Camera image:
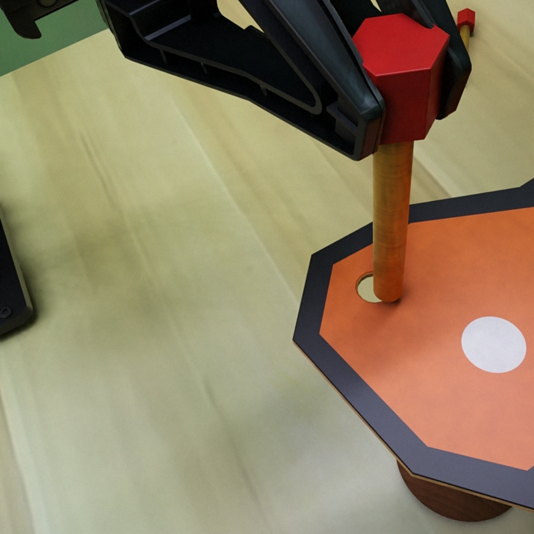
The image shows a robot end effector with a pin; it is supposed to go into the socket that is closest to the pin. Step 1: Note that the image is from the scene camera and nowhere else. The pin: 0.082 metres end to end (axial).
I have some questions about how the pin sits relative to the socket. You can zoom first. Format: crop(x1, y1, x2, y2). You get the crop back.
crop(300, 210, 420, 330)
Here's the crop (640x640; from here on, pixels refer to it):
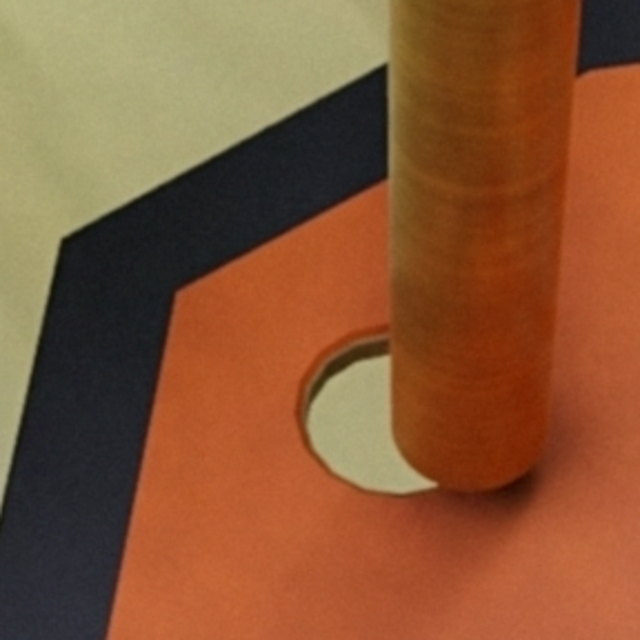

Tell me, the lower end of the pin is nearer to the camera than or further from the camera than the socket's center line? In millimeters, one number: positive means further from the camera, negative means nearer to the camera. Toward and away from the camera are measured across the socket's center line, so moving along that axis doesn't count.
-3.0

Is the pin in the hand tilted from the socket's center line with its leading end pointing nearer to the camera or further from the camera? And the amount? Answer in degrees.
0°

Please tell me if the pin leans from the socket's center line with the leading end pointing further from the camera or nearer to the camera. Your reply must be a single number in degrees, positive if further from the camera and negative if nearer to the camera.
0

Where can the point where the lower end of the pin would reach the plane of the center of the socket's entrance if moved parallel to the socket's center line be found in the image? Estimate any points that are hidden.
[467, 460]

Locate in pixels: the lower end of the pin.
[468, 437]

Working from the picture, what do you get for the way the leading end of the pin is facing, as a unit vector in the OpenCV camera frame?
[0.15, 0.53, 0.83]

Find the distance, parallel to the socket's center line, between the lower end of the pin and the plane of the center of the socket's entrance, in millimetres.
2.4 mm

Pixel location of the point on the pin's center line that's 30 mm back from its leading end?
[480, 97]

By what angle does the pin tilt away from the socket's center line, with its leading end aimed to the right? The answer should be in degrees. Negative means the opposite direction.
0

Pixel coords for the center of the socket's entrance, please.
[396, 408]
